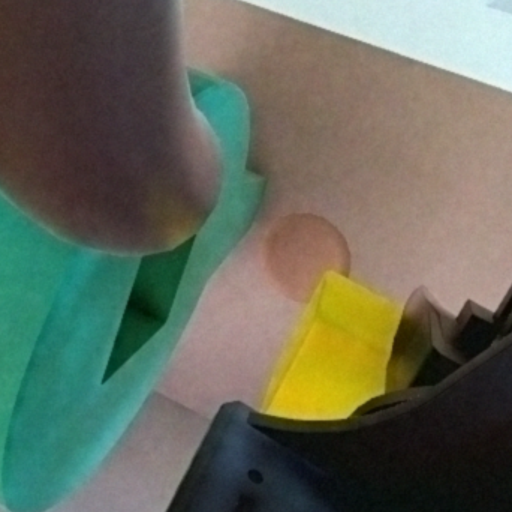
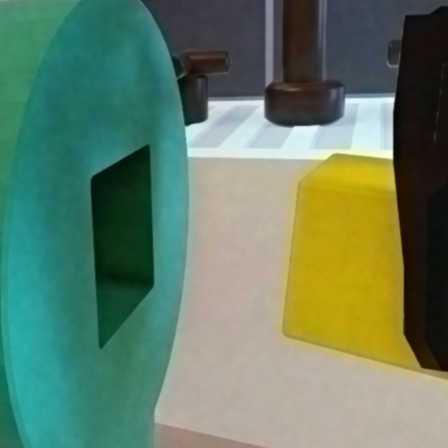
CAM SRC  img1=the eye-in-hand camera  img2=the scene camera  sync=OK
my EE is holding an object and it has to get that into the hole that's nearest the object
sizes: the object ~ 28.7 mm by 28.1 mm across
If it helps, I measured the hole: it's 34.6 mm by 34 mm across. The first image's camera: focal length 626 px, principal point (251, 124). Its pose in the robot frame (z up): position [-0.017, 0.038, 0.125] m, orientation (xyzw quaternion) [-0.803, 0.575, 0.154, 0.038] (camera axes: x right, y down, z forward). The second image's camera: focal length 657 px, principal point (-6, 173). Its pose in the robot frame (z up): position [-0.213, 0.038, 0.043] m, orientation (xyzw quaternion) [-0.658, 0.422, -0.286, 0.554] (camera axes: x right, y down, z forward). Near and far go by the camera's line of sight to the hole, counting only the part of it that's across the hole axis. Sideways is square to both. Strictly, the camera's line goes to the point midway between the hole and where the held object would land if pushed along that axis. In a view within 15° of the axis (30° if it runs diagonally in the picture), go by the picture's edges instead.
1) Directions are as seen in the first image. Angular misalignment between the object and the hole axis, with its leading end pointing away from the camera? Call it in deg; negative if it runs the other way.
-7
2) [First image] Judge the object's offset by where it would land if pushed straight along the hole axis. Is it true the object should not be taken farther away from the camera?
No
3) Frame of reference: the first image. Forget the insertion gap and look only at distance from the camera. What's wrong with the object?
Too close to the camera.
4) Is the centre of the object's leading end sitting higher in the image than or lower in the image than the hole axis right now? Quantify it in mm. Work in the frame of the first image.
1.9 mm higher
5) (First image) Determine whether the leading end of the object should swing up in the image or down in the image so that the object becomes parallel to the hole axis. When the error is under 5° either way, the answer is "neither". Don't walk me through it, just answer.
neither
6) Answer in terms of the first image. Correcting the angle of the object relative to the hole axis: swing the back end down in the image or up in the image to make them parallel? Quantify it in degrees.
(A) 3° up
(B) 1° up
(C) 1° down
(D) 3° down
A
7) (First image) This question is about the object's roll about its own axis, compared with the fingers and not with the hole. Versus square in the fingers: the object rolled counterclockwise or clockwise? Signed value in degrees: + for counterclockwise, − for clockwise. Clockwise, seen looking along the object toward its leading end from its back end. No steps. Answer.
0
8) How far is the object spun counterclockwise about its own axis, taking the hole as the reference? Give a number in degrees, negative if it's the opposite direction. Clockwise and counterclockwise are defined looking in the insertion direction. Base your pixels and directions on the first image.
-2
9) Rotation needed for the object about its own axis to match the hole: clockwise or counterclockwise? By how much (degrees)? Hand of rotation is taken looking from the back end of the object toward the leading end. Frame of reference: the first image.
2° counterclockwise
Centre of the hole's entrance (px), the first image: (157, 288)
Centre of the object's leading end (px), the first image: (292, 344)
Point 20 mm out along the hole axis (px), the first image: (234, 325)
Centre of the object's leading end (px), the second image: (307, 238)
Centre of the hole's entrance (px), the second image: (126, 238)
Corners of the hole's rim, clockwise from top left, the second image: (90, 177), (149, 142), (154, 285), (99, 351)
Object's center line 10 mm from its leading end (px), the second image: (368, 249)
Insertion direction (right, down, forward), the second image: [-0.86, -0.04, 0.51]
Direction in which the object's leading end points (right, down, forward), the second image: [-0.80, -0.14, 0.58]
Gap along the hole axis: 33.5 mm
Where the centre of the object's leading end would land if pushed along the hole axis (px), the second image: (131, 224)
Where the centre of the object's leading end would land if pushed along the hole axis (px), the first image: (158, 278)
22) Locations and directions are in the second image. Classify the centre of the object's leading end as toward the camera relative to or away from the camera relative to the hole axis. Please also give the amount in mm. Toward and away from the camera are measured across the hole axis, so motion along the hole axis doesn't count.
2.4 mm away
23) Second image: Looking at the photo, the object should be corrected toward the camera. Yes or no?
Yes
